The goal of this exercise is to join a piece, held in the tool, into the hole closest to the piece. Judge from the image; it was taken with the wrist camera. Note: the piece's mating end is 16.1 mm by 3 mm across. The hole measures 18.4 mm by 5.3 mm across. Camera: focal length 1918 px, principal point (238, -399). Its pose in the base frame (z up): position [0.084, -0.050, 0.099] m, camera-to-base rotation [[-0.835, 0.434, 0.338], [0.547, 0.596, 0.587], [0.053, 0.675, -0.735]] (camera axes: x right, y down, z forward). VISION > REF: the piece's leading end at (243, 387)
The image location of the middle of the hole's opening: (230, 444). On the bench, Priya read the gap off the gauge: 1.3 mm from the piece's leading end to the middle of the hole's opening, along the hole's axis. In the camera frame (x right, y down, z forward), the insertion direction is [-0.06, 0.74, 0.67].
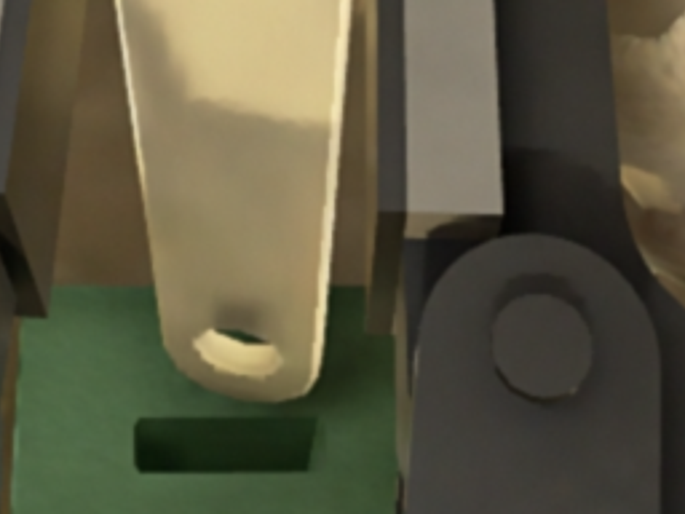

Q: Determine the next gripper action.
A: Swing the piece's back end 4° right, pivoting on its leading end. Twist it 14° counterclockwise, as seen from its back end. Move the piece 5 mm to the near side. Then push it straight in.
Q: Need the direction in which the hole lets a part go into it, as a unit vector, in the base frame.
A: [0.60, 0.80, 0.00]
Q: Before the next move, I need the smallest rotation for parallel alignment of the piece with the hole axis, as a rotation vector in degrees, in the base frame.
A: [-1, 0, -4]
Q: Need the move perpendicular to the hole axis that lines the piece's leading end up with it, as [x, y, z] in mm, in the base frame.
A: [1.2, -0.9, 4.9]
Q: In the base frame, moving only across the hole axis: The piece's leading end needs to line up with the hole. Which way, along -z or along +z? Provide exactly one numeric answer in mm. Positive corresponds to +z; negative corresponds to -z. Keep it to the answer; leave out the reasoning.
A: 5
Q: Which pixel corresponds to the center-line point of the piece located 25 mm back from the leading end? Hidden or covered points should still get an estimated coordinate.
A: (239, 253)
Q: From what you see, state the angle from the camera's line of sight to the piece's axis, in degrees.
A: 26°
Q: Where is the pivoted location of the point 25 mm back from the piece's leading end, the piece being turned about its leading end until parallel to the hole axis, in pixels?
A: (261, 256)
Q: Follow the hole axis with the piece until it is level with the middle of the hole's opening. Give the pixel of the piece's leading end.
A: (242, 393)
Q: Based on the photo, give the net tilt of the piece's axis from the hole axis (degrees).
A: 4°
